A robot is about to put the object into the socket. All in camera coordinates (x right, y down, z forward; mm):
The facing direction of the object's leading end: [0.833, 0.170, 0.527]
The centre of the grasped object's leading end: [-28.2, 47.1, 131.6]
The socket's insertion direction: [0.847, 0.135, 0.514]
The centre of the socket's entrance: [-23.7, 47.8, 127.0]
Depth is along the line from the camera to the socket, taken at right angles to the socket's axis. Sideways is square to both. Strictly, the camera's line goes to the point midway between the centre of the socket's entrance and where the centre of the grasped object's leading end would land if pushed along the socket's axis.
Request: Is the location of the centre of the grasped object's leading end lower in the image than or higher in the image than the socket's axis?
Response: higher

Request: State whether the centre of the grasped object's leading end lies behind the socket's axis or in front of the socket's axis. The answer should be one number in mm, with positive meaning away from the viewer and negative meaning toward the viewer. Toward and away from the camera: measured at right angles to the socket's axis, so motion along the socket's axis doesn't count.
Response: 5.8

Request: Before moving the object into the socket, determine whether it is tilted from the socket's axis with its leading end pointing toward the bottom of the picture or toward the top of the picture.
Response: down

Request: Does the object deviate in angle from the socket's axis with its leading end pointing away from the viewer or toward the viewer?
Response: away
